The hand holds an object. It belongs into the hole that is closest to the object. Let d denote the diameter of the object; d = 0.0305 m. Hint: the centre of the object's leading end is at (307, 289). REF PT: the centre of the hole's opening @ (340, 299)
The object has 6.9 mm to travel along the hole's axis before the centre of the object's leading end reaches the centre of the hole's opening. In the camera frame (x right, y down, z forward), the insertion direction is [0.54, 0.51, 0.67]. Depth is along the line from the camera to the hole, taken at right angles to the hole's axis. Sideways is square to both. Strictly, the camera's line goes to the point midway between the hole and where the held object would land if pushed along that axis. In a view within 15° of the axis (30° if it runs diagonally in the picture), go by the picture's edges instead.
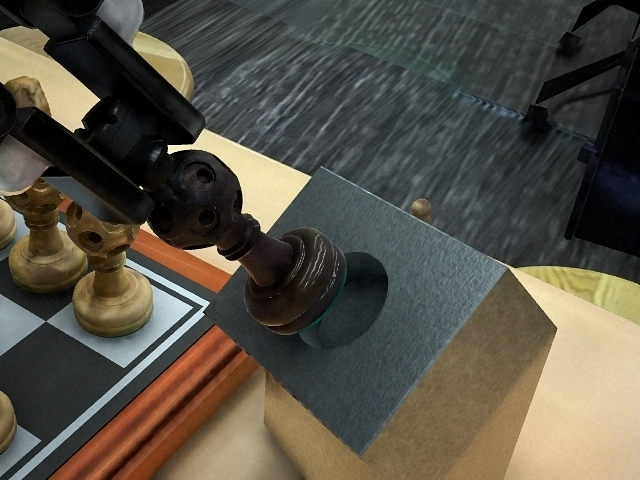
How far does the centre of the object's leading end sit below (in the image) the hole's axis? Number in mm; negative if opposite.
+4.1

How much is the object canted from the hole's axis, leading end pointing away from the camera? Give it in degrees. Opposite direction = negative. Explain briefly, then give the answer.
If it were straight, the object would be seen about 46° from end-on
It's seen about 54° from end-on
Its back end leans 54 - 46 = 8° farther from the camera, so its leading end points closer to the camera
Answer: -8

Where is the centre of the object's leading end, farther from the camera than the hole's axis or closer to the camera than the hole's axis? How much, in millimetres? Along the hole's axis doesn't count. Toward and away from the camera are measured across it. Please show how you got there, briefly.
Leading end at (307, 289), hole at (340, 299)
Gap along the axis ≈ 6.9 mm
Pushed straight in, it lands at (320, 301)
Its miss has a component of 13.9 px farther from the camera
Scale that way ≈ 2.48 px/mm
Offset = 13.9 / 2.48 = 5.6 mm
Answer: 5.6 mm farther

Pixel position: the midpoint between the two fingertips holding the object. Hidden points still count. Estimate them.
(156, 173)

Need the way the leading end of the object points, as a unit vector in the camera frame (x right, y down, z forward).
[0.63, 0.54, 0.56]

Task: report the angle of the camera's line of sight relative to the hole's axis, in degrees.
44

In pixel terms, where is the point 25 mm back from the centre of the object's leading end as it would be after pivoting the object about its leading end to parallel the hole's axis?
(254, 245)
